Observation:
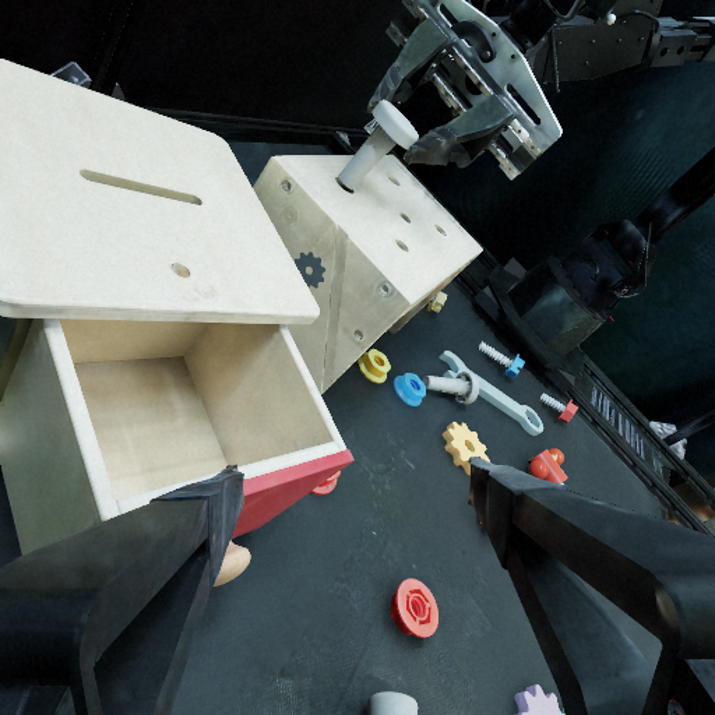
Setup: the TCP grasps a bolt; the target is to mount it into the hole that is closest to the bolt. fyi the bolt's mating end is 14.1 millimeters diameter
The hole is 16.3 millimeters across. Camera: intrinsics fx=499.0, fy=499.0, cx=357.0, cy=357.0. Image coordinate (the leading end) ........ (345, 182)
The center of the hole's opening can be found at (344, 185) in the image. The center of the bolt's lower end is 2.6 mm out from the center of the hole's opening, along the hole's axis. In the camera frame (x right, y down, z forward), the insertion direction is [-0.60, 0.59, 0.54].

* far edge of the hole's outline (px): (347, 182)
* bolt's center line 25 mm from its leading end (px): (369, 154)
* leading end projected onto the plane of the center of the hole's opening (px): (343, 185)

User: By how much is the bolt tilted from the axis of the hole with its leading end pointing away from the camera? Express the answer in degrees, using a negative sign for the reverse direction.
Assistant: -2.1

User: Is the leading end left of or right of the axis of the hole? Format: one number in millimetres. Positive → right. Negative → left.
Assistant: -0.9

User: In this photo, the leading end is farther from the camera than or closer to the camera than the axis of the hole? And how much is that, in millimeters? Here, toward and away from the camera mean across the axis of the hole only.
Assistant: Can't tell exactly from this view: somewhere between 13.0 mm closer and 0.0 mm. A closer look or another angle would help.

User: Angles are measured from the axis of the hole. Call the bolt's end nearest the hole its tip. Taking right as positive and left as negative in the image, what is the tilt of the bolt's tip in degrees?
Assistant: -3.9°

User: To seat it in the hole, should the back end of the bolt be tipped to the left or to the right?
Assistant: left
